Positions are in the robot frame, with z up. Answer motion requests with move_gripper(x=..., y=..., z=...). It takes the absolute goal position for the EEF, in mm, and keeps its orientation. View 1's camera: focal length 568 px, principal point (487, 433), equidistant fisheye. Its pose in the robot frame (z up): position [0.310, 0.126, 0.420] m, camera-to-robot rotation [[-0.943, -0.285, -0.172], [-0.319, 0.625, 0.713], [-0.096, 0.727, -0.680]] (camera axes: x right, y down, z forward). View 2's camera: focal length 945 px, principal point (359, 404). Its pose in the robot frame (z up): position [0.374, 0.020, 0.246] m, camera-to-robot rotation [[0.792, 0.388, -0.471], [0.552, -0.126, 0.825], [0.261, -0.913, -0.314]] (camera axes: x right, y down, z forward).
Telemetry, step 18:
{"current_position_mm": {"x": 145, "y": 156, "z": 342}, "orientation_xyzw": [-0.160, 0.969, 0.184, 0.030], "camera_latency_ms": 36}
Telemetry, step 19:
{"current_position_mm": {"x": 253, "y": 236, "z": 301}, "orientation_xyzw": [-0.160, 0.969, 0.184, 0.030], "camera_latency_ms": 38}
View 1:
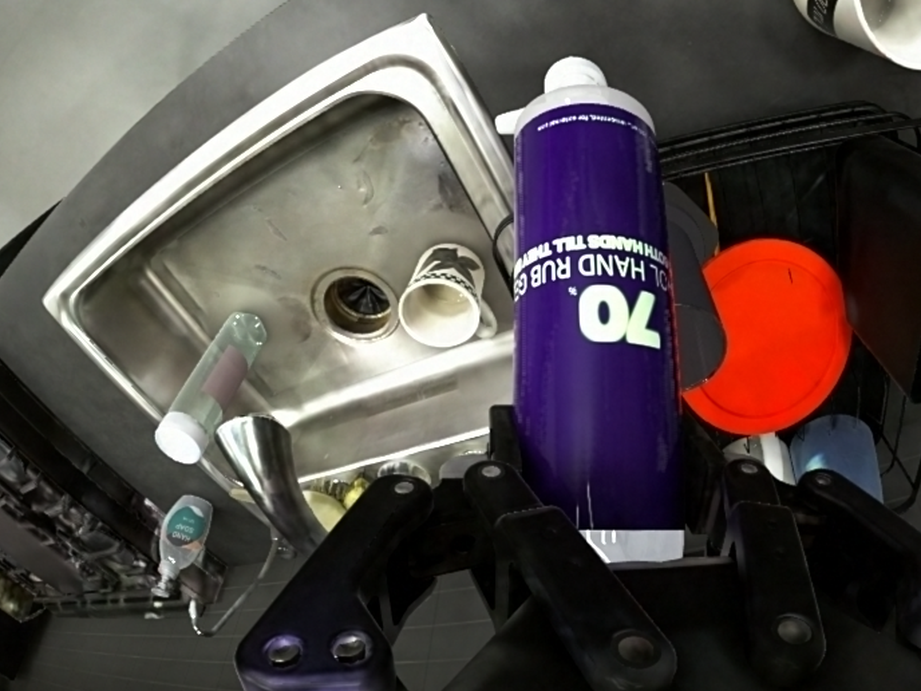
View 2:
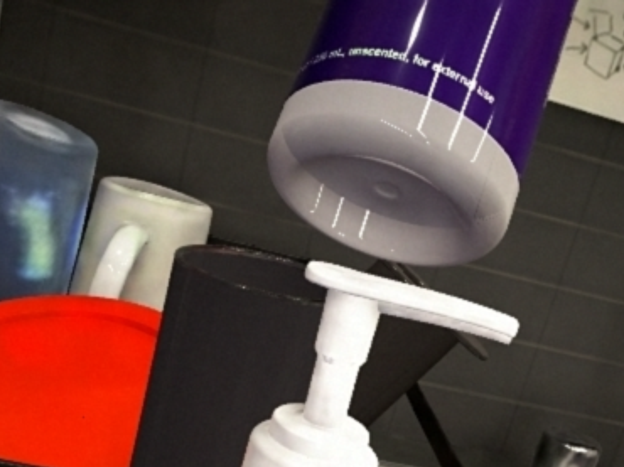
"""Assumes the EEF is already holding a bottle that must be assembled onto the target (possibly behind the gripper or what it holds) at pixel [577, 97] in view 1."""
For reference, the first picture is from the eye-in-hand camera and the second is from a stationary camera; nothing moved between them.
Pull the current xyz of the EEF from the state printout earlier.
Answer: {"x": 253, "y": 236, "z": 301}

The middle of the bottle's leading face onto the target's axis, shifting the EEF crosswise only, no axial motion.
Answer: move_gripper(x=253, y=236, z=301)
